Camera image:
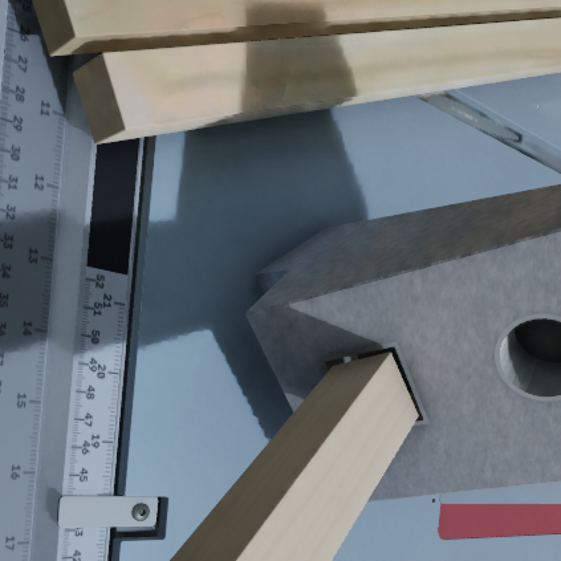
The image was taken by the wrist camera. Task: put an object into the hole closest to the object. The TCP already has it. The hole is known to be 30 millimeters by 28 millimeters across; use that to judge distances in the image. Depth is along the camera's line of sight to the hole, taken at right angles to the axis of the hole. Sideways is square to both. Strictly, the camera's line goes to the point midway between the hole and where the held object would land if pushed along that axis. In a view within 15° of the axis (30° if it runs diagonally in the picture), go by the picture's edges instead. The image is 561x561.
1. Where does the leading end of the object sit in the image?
[375, 390]
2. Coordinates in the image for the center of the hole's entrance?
[374, 390]
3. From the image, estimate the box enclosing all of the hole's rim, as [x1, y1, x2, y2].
[324, 346, 424, 431]
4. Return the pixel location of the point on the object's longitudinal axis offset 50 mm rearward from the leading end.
[317, 472]
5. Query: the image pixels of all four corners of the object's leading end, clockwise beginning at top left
[332, 365], [391, 351], [419, 415], [361, 426]
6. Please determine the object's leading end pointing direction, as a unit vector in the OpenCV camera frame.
[0.38, -0.56, 0.74]
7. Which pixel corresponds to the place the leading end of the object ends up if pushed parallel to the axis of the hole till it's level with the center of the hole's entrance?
[377, 387]
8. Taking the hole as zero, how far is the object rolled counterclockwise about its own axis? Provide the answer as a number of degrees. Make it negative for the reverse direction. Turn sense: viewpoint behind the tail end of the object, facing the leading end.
2
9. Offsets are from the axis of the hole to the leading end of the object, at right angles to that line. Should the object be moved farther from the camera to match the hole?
Yes
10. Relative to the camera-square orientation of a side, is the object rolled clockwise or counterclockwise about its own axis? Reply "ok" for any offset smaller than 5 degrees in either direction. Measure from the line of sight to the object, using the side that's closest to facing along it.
Clockwise
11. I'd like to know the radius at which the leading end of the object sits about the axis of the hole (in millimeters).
2 mm
